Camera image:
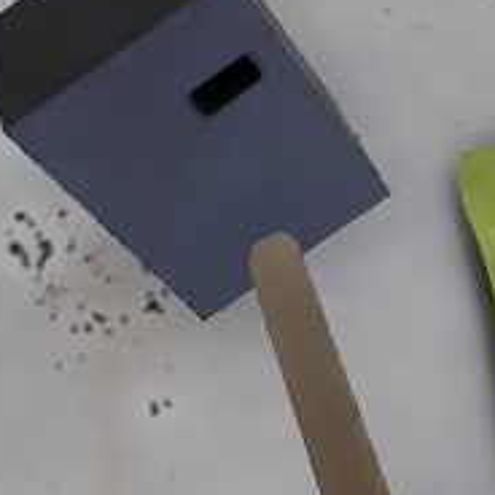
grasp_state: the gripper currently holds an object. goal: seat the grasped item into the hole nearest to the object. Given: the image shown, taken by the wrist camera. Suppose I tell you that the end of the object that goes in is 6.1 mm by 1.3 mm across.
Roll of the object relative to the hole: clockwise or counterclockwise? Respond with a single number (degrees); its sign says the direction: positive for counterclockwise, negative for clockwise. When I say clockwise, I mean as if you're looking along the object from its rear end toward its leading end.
0
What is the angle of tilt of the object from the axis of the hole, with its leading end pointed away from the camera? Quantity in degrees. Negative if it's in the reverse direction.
-10
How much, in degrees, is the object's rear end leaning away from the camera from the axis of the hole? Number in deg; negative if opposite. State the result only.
10
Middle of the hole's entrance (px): (226, 86)
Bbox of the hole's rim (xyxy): [190, 55, 260, 114]
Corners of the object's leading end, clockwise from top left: (244, 250), (286, 225), (291, 230), (249, 255)
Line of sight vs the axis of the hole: 31°
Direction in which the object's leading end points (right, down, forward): [-0.32, -0.71, 0.62]
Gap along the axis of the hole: 32.7 mm
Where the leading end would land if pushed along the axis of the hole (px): (205, 92)
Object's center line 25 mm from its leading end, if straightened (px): (338, 408)
